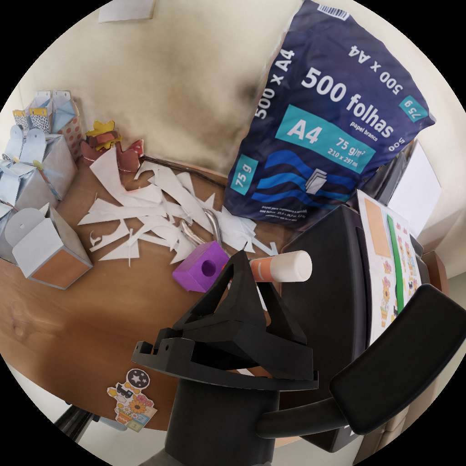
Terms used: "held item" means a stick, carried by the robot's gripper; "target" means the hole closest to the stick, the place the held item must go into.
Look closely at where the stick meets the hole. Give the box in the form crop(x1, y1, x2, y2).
crop(170, 230, 290, 350)
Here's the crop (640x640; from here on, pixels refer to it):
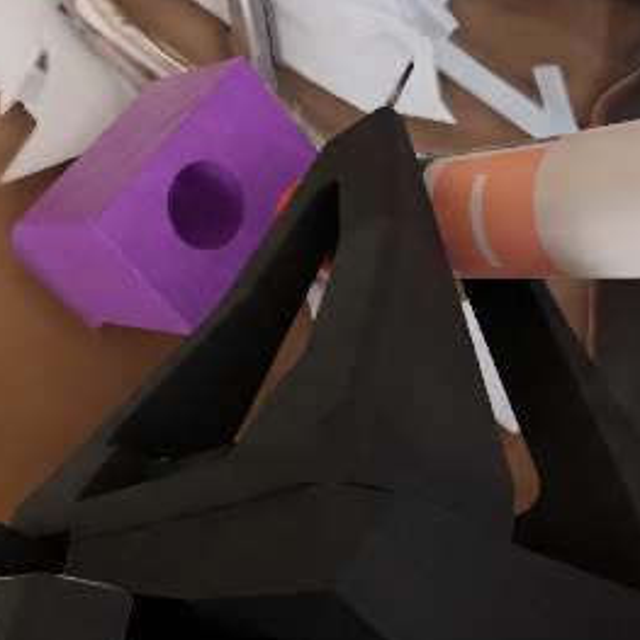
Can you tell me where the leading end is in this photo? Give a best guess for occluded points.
(313, 224)
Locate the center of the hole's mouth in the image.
(207, 205)
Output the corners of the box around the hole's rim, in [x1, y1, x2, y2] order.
[167, 159, 244, 250]
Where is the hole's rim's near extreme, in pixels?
(167, 206)
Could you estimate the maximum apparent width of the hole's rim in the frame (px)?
91
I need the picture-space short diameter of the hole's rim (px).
76
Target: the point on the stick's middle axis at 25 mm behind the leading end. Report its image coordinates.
(402, 218)
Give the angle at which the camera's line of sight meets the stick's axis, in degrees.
32
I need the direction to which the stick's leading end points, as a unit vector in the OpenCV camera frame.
[-0.55, 0.21, 0.81]
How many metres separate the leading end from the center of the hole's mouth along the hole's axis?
0.0375 m
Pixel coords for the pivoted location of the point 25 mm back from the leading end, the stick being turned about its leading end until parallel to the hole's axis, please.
(416, 218)
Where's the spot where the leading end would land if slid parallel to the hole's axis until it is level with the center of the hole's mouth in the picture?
(197, 228)
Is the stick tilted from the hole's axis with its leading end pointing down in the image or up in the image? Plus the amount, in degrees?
0°
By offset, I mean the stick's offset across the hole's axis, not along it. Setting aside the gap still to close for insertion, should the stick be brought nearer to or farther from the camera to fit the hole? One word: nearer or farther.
farther
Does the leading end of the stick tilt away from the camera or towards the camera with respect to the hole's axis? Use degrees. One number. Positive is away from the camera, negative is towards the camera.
7
